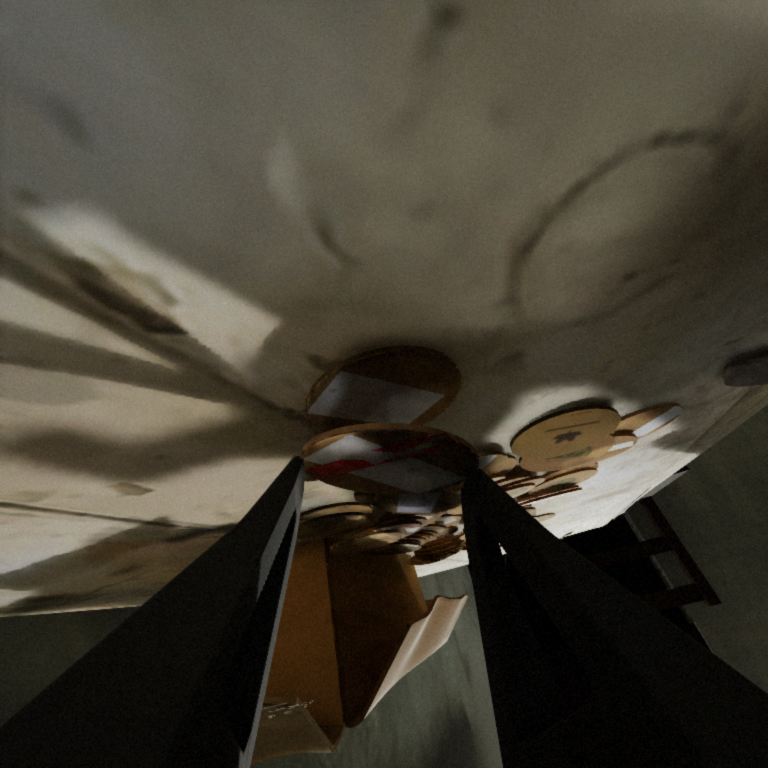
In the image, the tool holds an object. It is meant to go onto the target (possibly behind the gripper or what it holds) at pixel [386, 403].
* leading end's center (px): (389, 463)
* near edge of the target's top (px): (375, 354)
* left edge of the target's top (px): (309, 422)
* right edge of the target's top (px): (462, 385)
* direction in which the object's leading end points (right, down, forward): [0.03, -0.82, 0.56]
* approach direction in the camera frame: [-0.21, -0.80, 0.57]
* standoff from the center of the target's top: 21.5 mm
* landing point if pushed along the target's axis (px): (376, 407)
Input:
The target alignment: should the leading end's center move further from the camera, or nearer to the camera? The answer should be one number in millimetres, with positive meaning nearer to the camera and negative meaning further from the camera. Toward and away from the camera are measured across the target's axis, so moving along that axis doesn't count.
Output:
0.9
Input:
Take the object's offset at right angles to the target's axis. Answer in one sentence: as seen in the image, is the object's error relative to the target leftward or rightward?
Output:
Its error is leftward.
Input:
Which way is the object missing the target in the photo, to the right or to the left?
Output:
It's missing it to the left.
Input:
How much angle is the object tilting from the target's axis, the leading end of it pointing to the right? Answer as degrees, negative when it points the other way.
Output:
13.4
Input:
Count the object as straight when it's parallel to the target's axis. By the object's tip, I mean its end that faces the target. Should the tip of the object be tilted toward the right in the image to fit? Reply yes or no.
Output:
no
